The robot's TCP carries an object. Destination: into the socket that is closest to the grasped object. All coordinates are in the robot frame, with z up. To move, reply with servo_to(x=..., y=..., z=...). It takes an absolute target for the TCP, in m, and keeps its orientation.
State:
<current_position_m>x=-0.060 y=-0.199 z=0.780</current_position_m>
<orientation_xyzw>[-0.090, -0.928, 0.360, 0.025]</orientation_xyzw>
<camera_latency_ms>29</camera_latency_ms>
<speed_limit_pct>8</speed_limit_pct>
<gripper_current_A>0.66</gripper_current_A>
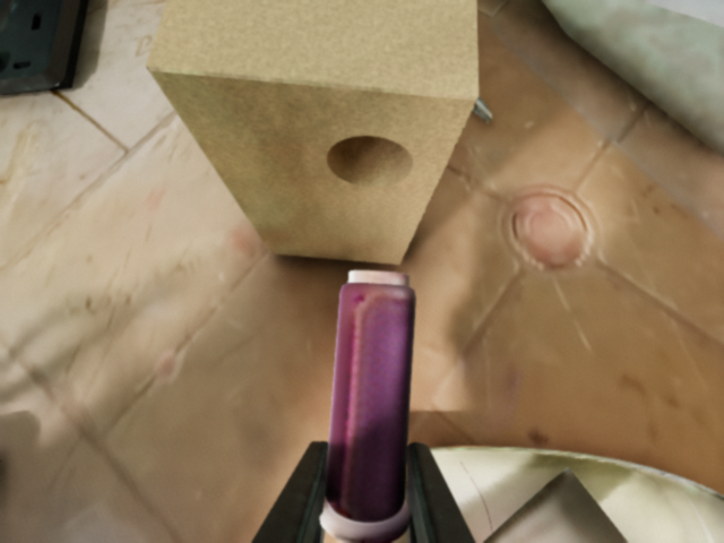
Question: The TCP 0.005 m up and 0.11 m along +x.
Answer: servo_to(x=0.050, y=-0.199, z=0.785)
